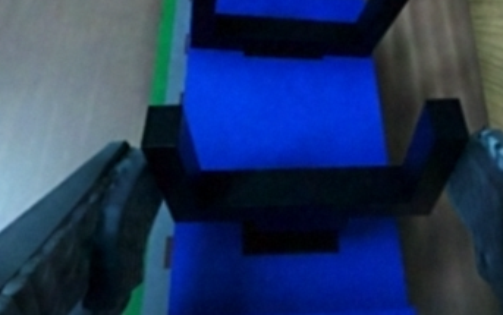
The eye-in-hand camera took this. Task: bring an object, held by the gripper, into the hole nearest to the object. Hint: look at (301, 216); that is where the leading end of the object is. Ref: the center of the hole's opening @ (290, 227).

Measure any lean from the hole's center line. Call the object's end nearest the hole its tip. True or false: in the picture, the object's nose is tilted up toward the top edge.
False
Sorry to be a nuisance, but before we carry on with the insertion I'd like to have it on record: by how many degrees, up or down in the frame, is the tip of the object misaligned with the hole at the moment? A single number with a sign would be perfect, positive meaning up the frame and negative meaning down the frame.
-9°
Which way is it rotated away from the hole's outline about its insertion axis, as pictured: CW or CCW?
CW
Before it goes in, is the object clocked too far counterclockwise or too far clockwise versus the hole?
clockwise
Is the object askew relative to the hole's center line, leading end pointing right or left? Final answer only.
right
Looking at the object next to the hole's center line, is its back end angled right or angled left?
left
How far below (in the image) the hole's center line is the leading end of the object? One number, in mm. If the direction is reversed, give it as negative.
0
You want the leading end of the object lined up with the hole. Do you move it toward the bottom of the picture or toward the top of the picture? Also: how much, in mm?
0 mm
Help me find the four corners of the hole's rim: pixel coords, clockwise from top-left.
(246, 207), (331, 206), (334, 248), (246, 250)
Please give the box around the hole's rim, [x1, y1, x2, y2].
[246, 206, 334, 250]
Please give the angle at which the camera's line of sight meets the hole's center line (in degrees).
14
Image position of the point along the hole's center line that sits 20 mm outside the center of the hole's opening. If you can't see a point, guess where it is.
(307, 211)
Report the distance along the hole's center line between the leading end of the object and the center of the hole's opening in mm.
Unclear from nearly end-on: probably 6 to 21 mm. A look from the side would help.
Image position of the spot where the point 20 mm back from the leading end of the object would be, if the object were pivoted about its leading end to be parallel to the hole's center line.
(322, 196)
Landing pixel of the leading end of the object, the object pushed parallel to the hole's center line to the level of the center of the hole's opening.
(291, 225)
